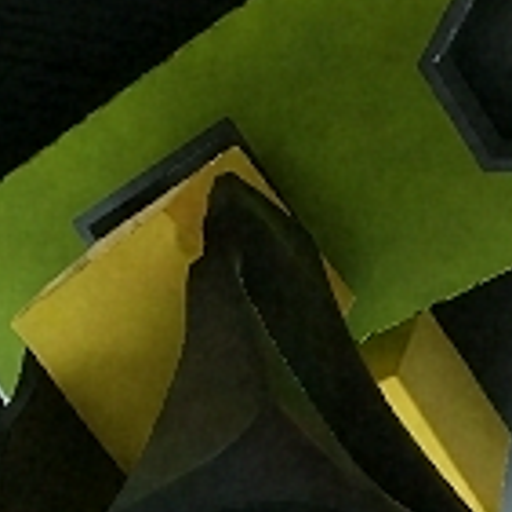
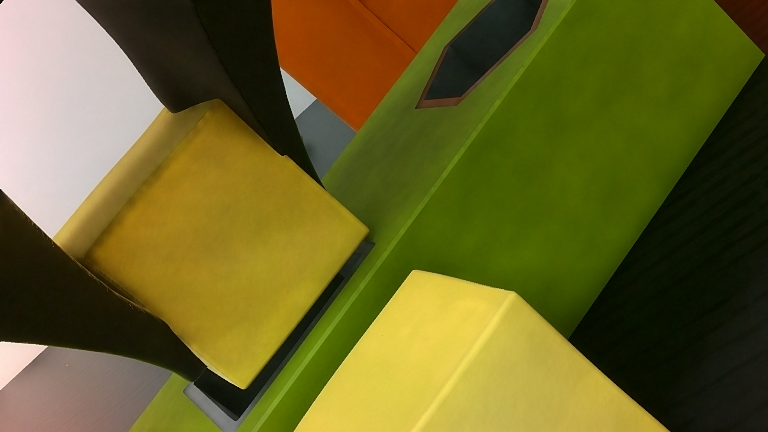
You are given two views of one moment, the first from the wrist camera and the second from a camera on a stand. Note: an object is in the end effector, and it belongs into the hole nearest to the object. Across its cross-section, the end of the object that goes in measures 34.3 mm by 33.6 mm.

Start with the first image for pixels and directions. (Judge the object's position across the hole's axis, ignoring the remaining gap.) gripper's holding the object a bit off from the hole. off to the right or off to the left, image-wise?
to the right
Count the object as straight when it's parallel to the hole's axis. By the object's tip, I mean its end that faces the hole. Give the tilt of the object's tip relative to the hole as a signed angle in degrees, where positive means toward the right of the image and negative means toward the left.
-4°
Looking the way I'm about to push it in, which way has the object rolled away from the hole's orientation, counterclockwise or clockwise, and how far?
Counterclockwise, 2°.
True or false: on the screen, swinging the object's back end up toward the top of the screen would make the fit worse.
False
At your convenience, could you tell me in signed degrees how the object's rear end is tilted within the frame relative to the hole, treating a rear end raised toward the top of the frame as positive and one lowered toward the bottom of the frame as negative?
-2°
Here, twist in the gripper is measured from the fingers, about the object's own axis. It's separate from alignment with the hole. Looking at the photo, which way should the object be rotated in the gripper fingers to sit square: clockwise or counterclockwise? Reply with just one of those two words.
counterclockwise
